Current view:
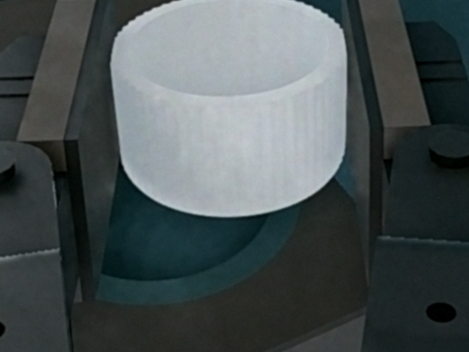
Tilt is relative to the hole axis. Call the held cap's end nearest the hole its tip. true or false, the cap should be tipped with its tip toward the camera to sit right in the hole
false

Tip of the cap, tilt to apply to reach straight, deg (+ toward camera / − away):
-10°

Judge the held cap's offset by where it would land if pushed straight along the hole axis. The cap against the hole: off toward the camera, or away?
toward the camera

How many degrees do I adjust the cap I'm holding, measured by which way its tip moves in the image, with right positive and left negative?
-2°

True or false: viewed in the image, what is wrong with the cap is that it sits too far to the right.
True

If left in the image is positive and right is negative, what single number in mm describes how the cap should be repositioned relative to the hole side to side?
+11.1 mm
